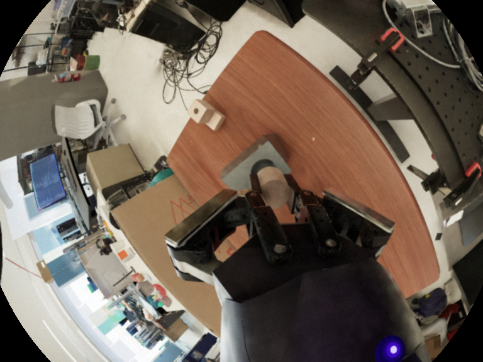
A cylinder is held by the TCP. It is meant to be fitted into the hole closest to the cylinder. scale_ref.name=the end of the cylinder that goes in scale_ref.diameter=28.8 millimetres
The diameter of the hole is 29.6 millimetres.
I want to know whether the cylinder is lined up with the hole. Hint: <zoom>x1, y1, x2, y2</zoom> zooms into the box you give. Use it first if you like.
<zoom>210, 120, 310, 220</zoom>
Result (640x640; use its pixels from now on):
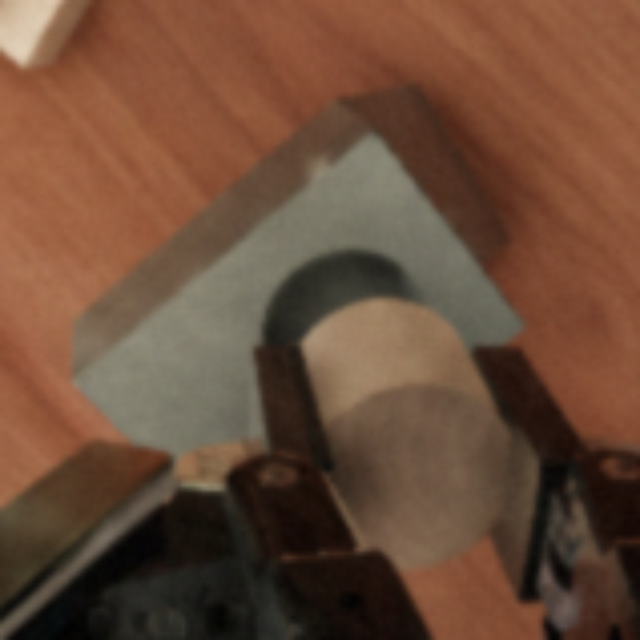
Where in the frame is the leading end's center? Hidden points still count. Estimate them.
(379, 384)
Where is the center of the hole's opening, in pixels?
(347, 331)
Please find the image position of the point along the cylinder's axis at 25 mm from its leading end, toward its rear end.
(408, 461)
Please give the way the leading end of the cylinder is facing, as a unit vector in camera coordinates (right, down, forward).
[-0.02, -0.42, 0.91]
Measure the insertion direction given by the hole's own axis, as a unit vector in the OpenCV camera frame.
[-0.09, -0.38, 0.92]
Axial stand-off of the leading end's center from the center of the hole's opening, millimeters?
23.7 mm
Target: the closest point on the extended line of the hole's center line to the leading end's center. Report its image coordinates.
(378, 382)
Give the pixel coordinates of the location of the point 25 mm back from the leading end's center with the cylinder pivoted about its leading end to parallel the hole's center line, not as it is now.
(422, 453)
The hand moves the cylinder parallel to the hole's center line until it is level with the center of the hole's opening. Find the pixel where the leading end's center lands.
(348, 333)
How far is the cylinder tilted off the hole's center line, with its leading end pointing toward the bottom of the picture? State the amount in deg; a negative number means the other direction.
-3
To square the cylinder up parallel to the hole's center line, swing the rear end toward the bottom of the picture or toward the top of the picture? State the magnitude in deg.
up, 3 deg
